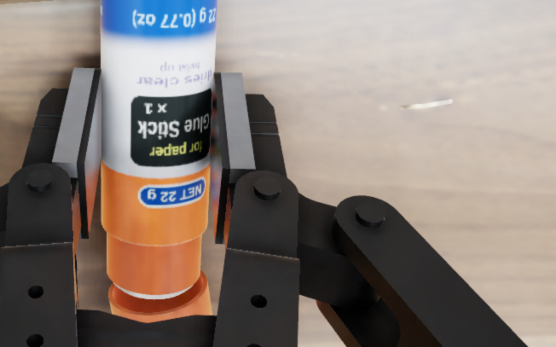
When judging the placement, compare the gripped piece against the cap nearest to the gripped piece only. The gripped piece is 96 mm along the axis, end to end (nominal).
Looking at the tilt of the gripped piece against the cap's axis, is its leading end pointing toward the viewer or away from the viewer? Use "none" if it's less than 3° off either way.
none
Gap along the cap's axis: 0.49 cm
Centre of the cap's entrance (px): (157, 285)
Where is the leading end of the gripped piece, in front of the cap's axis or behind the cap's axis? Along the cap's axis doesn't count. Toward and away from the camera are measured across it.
In front
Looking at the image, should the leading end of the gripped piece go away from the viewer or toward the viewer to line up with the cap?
Away
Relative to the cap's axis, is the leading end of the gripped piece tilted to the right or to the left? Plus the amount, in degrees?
9.5° left
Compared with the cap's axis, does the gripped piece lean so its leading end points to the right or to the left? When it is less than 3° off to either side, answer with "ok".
Left
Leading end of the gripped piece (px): (153, 277)
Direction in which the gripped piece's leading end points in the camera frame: [-0.01, 0.95, 0.30]
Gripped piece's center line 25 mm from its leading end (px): (154, 191)
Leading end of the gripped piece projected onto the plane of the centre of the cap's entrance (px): (155, 293)
